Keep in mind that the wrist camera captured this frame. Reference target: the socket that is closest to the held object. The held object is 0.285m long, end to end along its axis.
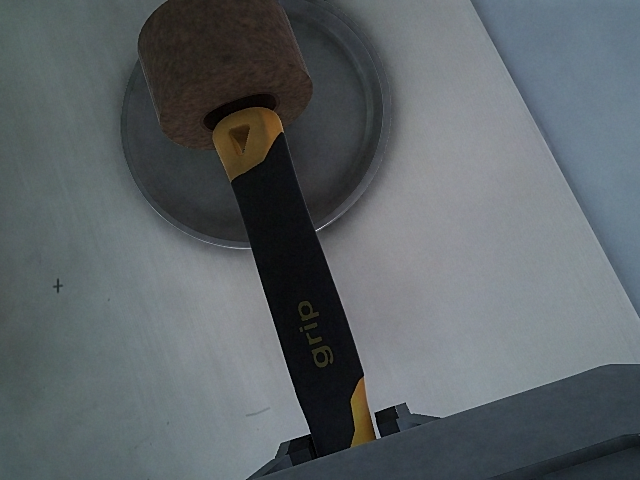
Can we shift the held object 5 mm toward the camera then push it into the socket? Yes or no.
No. That move goes the wrong way. Swing the held object's back end 7 degrees away from the camera, pivoting on its leading end. Move the held object 5 mm away from the camera. Then slide it straight in.

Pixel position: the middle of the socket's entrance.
[240, 113]

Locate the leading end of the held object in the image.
[243, 118]

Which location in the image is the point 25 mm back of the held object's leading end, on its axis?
[256, 159]

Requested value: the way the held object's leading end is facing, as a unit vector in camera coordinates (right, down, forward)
[-0.31, -0.92, 0.25]

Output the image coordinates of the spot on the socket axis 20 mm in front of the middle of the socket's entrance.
[252, 146]

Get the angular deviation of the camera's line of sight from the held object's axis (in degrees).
56

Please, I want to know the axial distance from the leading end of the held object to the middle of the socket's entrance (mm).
6

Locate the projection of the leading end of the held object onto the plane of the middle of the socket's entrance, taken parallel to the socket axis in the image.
[239, 108]

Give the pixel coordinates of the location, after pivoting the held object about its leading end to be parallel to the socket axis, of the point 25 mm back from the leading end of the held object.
[257, 161]
